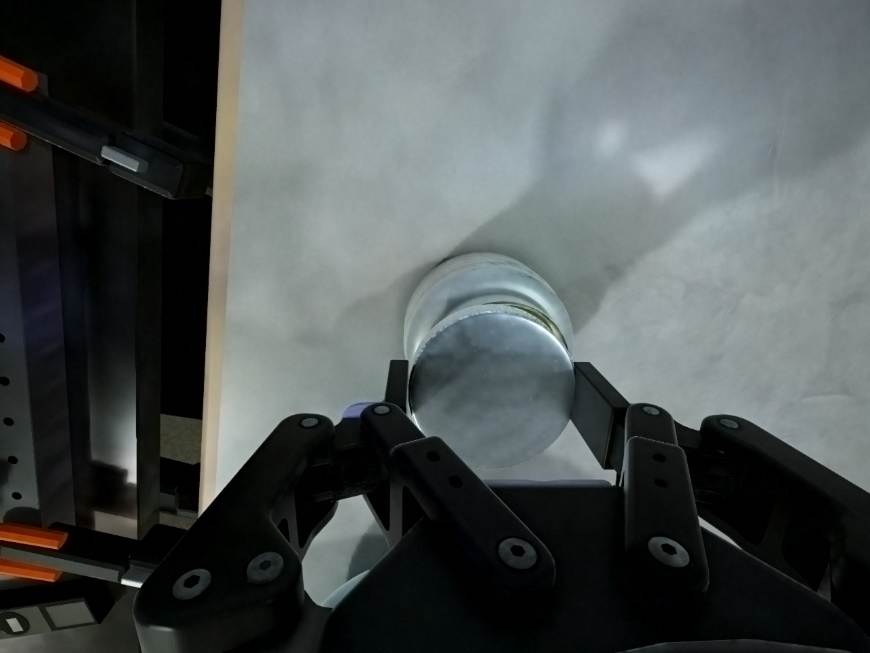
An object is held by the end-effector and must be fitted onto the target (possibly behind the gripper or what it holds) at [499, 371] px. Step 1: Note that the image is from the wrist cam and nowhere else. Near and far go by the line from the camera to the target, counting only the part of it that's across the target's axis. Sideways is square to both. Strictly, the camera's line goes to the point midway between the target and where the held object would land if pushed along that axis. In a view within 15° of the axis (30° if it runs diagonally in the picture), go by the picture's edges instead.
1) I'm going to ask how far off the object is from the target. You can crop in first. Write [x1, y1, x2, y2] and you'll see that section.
[350, 220, 650, 520]
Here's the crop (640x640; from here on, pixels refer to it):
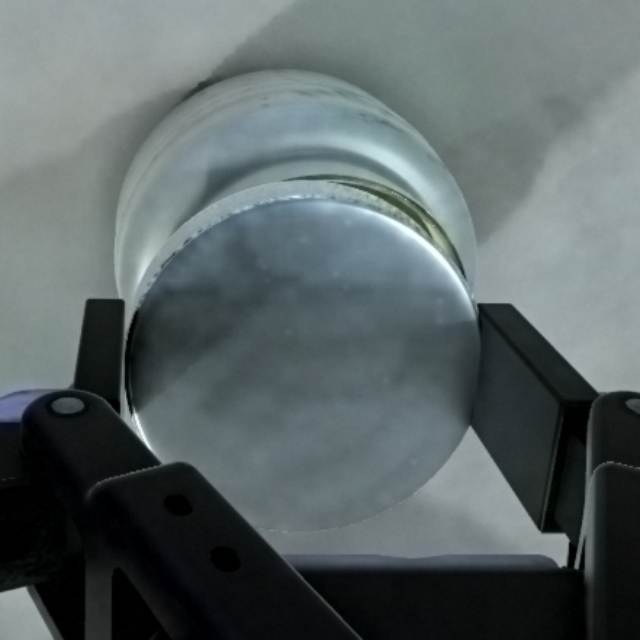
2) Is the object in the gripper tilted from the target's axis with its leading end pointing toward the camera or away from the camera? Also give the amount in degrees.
away, 4°
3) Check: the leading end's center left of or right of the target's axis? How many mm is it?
left, 5.7 mm
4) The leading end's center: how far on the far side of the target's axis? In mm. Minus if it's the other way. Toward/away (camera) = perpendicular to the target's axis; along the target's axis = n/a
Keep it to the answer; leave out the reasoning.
+0.2
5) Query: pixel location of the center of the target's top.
(318, 323)
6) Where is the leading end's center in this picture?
(295, 346)
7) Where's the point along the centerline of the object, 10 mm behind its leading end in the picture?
(303, 367)
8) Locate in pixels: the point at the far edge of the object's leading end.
(353, 487)
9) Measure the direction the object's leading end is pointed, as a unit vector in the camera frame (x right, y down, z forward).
[-0.02, -0.25, 0.97]
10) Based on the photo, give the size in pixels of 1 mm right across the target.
5.2
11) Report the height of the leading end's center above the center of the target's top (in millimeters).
5.1 mm
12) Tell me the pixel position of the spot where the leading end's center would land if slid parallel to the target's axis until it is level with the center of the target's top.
(291, 335)
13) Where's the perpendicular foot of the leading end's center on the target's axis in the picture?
(323, 334)
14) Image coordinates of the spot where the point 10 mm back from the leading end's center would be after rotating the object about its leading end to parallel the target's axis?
(304, 370)
